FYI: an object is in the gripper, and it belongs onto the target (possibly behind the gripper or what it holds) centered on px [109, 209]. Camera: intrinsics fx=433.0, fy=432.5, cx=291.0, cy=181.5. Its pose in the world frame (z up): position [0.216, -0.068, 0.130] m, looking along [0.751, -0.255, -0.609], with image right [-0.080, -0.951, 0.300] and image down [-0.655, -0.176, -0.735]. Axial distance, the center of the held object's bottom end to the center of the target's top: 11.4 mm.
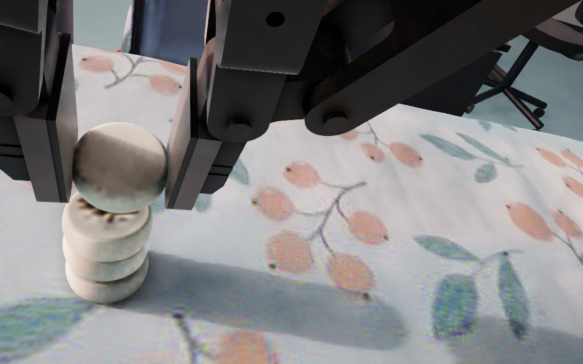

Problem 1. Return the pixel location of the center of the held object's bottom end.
(121,176)
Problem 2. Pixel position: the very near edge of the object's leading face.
(118,215)
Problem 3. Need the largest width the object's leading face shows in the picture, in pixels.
92
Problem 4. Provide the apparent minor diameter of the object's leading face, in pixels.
74
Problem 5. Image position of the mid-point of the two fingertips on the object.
(122,161)
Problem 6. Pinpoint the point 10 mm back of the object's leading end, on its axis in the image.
(122,157)
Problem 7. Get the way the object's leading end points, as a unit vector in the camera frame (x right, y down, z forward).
[-0.36, 0.48, 0.80]
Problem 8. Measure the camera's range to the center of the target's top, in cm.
13.7 cm
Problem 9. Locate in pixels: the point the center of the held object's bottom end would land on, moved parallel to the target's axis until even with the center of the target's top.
(118,204)
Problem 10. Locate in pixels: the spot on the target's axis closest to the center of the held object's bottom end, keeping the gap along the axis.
(111,180)
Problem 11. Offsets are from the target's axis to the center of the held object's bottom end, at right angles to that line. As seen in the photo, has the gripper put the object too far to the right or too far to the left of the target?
It has put it too far to the right.
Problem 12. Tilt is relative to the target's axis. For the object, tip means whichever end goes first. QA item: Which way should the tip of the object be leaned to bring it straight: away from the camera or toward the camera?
The tip should be leaned 19° toward the camera.
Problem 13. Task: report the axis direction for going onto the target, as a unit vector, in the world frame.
[0.00, 0.00, -1.00]
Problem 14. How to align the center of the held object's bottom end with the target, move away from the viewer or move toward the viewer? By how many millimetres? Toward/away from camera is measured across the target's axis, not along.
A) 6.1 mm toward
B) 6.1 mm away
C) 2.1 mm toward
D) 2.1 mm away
C
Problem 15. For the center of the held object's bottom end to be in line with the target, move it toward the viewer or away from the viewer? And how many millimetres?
2.1 mm toward
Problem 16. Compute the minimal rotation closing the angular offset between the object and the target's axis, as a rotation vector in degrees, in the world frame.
[-3, 19, 0]
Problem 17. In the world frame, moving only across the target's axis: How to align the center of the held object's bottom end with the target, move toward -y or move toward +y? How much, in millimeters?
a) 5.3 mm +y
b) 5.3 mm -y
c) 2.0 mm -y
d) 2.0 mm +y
d
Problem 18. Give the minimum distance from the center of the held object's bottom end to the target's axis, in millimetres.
3.1
